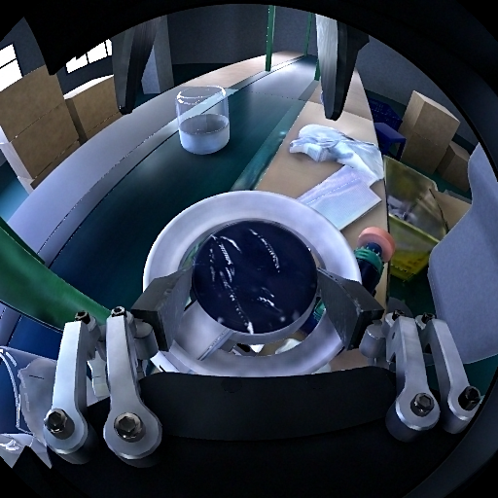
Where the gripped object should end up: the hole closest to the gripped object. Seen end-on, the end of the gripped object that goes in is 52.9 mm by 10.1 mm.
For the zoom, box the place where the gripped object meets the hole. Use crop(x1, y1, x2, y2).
crop(190, 270, 300, 380)
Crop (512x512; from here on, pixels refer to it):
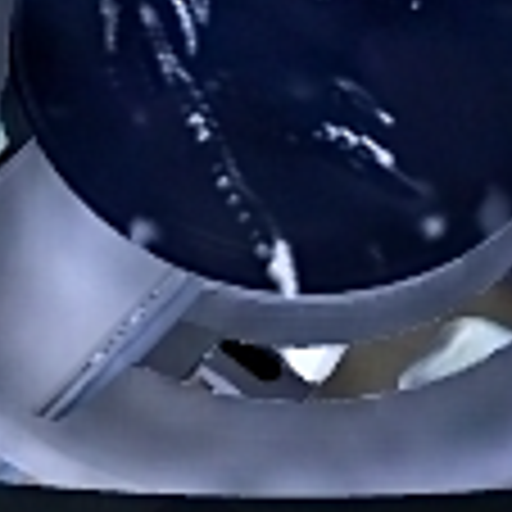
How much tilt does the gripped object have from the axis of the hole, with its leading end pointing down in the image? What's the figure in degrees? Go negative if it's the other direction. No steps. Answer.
1
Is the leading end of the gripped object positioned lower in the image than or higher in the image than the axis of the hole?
Lower
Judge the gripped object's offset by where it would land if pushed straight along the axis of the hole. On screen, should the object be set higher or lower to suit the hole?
higher
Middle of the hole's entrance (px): (214, 319)
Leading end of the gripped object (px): (258, 320)
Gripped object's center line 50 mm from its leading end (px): (264, 281)
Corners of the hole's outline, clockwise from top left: (160, 251), (295, 357), (270, 387), (135, 280)
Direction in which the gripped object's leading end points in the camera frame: [-0.04, 0.57, 0.82]
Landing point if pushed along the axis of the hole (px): (257, 332)
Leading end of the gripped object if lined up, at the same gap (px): (212, 306)
